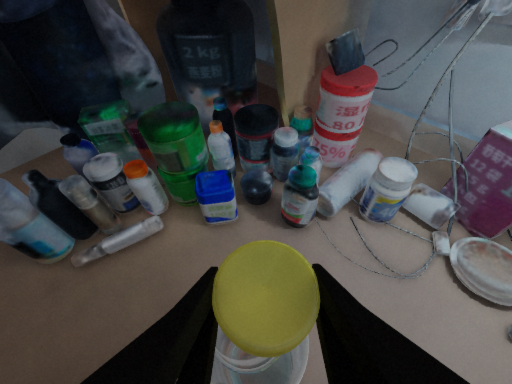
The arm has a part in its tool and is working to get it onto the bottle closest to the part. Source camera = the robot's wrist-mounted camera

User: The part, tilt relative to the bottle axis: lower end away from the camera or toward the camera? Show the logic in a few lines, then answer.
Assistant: If it were straight, the part would be seen about 16° from end-on
It's seen about 14° from end-on
Its top leans 16 - 14 = 2° toward the camera, so its lower end points away from the camera
So: Away
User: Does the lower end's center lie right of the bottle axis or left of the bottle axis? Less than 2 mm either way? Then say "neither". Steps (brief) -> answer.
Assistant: Lower end at (265, 300), bottle at (243, 311)
Gap along the axis ≈ 7.8 mm
Pushed straight on, it lands at (266, 305)
Its miss has a component of 23.6 px right
Scale that way ≈ 2.2 px/mm
Offset = 23.6 / 2.2 = 10.7 mm
So: Right
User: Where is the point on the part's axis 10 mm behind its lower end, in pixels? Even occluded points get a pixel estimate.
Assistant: (265, 293)
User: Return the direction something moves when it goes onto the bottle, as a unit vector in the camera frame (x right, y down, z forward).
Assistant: [0.06, 0.65, 0.76]
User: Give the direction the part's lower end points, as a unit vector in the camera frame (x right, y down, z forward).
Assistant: [0.04, 0.61, 0.79]
